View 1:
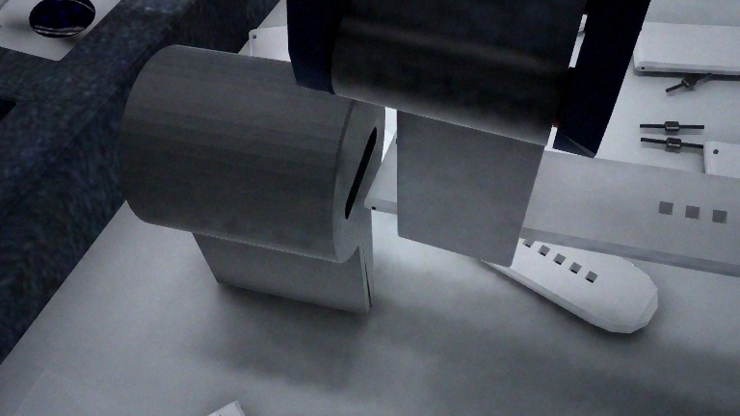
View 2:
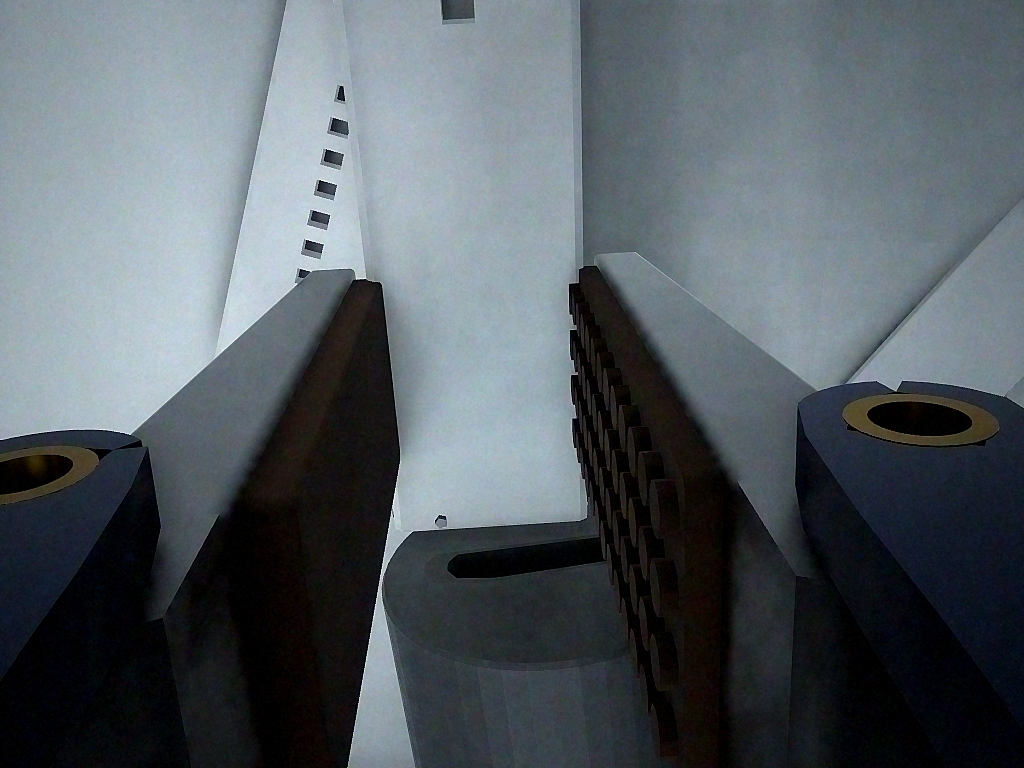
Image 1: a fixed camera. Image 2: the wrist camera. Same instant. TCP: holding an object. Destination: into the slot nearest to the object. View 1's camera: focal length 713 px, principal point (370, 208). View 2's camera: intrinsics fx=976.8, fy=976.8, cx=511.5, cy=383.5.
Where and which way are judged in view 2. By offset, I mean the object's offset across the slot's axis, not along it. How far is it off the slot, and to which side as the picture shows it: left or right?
6.0 mm to the left
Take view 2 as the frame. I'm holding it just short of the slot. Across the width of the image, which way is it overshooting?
To the left.
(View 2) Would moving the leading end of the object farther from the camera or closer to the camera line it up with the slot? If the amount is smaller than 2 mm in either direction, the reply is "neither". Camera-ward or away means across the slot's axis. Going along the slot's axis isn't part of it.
Closer
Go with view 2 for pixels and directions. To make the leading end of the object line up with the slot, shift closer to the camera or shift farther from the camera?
Closer
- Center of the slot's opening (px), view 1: (361, 169)
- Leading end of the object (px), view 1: (381, 166)
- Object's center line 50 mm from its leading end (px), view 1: (635, 208)
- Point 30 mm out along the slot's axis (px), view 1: (514, 197)
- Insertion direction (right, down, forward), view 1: [-0.96, -0.18, 0.20]
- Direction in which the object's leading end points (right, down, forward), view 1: [-0.93, -0.17, 0.32]
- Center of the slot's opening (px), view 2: (550, 556)
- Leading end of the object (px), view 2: (491, 522)
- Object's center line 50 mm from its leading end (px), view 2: (461, 66)
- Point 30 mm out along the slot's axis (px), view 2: (518, 294)
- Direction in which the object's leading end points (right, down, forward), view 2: [0.04, 0.89, 0.45]
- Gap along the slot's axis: 2.3 mm
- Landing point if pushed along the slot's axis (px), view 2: (494, 539)
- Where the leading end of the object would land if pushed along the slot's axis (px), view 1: (371, 164)
